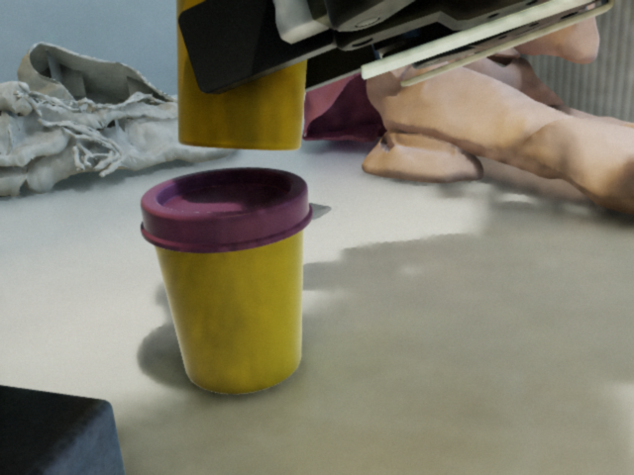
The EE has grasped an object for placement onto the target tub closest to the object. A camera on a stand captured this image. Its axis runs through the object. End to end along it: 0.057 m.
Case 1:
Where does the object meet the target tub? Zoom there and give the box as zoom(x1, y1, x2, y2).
zoom(50, 0, 390, 340)
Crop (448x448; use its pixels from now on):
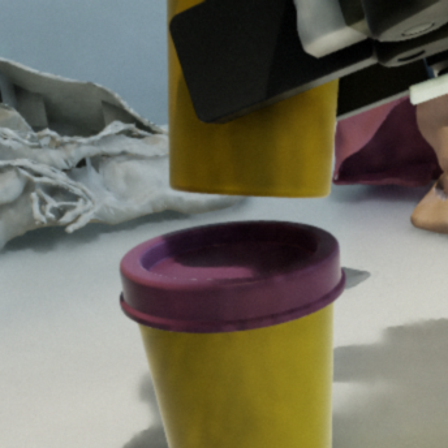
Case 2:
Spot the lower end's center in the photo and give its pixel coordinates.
(250, 194)
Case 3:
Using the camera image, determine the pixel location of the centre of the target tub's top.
(230, 248)
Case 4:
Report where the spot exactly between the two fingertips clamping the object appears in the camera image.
(235, 86)
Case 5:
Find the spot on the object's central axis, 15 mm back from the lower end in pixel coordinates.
(252, 126)
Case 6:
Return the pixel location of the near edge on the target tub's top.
(232, 284)
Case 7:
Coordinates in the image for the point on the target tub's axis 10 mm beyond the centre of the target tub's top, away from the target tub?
(225, 203)
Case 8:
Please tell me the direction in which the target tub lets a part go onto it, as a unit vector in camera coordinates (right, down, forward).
[0.06, 0.93, 0.37]
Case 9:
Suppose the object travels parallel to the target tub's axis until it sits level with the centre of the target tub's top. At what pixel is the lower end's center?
(253, 229)
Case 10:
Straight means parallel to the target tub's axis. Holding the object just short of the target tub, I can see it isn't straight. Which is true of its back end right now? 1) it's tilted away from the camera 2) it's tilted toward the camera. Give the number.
1
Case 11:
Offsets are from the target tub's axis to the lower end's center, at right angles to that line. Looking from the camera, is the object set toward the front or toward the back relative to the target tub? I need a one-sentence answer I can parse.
It is set toward the back.
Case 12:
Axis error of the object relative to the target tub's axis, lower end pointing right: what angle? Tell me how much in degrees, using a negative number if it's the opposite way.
-8
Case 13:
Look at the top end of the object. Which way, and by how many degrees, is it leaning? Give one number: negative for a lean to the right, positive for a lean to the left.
-8°
